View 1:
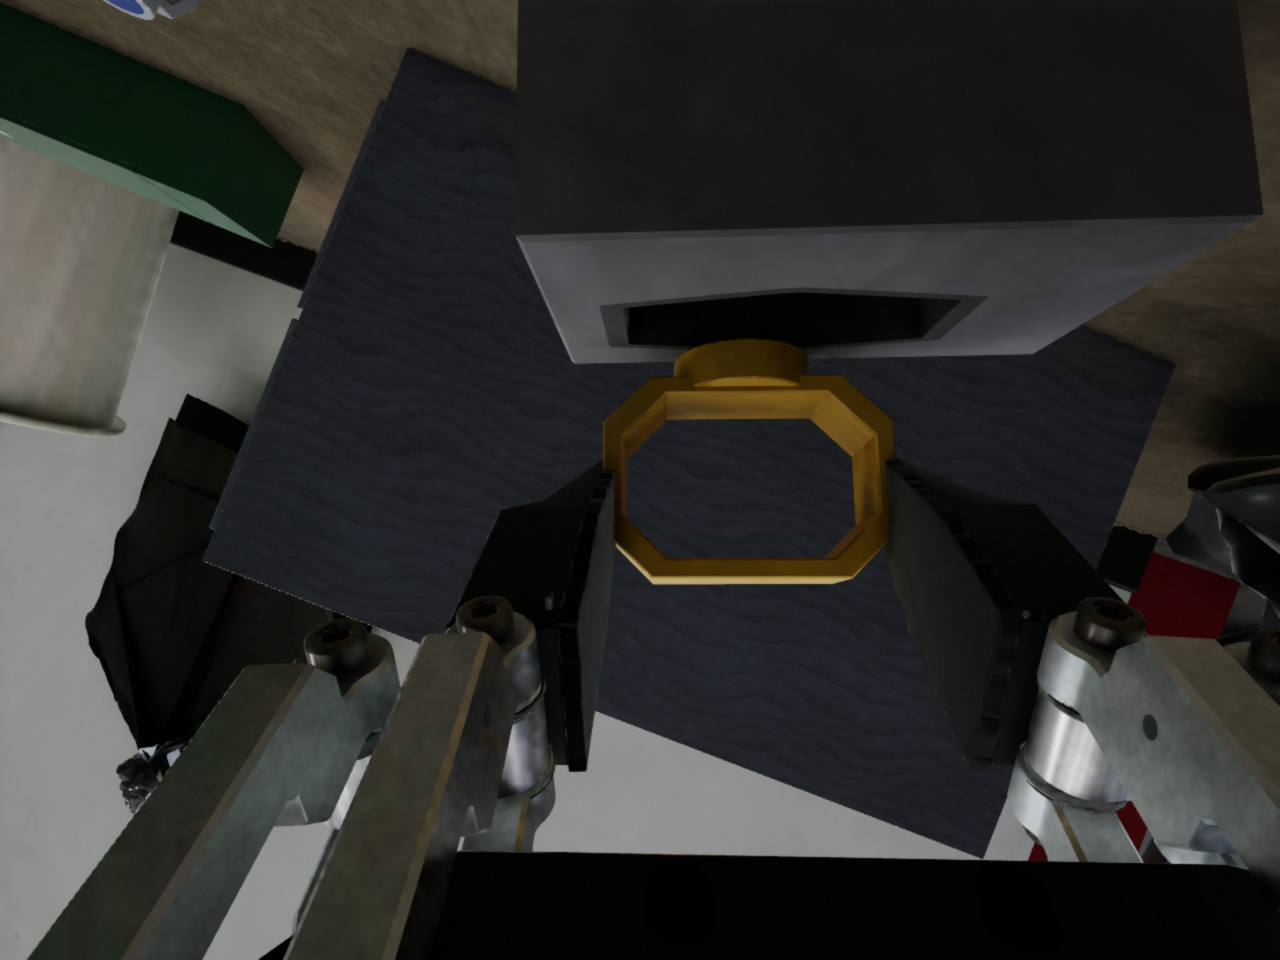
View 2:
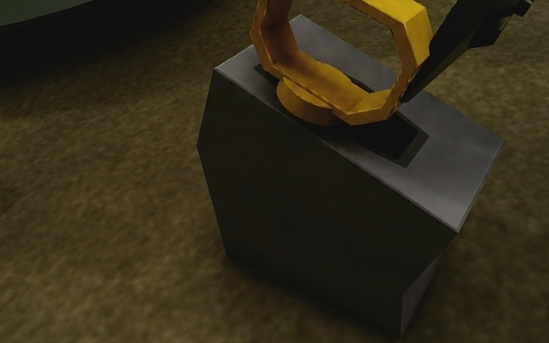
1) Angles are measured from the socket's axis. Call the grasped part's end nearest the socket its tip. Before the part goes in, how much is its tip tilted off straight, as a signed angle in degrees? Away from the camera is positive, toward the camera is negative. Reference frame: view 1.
+4°
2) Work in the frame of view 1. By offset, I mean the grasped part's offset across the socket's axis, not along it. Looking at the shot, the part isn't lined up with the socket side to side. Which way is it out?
Left
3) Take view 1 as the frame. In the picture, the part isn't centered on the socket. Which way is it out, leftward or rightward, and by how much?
Leftward, 7 mm
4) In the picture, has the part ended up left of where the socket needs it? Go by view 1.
Yes
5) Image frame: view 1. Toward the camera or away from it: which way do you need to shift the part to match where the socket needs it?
Toward
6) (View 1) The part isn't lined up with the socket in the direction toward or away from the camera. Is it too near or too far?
Too far
